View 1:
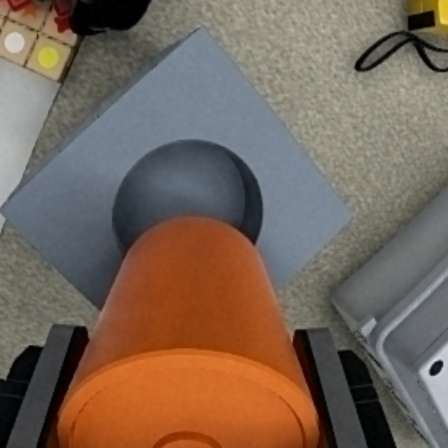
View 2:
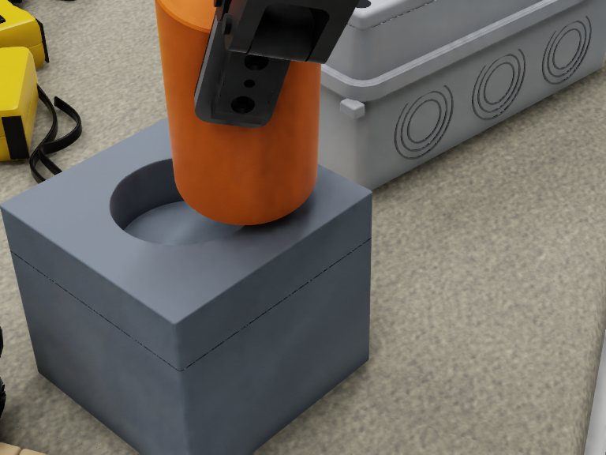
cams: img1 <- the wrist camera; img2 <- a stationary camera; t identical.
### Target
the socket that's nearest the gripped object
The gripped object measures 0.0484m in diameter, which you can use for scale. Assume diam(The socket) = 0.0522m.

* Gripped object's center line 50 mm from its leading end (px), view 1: [190, 370]

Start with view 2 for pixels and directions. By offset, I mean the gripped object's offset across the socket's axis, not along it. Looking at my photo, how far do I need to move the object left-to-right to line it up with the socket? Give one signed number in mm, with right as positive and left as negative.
-21.0 mm

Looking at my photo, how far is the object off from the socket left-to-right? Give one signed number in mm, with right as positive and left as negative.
+21.0 mm
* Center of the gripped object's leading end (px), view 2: [246, 171]
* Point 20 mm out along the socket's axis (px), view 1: [204, 233]
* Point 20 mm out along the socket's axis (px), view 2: [181, 148]
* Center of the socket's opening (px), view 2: [186, 197]
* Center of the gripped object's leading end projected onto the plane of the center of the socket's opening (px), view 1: [186, 275]
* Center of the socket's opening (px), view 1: [190, 217]

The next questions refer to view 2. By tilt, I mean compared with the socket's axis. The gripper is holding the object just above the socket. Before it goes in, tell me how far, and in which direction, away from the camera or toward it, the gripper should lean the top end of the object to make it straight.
13 degrees, away from the camera
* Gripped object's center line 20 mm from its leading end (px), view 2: [244, 130]
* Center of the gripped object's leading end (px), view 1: [192, 286]
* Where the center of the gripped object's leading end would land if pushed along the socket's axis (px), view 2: [247, 195]

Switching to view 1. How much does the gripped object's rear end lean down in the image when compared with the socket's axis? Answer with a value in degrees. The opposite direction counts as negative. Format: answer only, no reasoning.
1
